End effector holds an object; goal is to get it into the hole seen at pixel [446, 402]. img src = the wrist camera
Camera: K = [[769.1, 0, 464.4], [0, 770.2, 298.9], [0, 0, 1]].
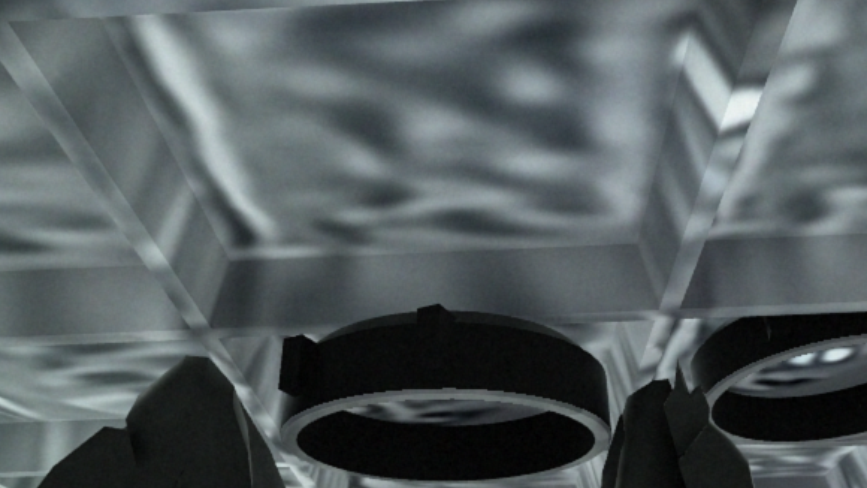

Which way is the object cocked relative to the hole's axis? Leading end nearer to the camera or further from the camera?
nearer
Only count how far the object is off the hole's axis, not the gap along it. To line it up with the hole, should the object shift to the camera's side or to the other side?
the other side
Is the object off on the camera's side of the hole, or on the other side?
the camera's side
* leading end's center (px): (446, 368)
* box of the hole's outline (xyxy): [217, 319, 656, 460]
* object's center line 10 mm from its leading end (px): (446, 433)
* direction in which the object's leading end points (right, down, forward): [0.00, -0.90, 0.44]
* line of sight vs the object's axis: 69°
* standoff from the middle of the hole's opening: 5.1 mm
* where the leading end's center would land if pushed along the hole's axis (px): (446, 339)
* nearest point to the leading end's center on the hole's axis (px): (446, 429)
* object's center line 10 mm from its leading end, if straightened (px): (447, 431)
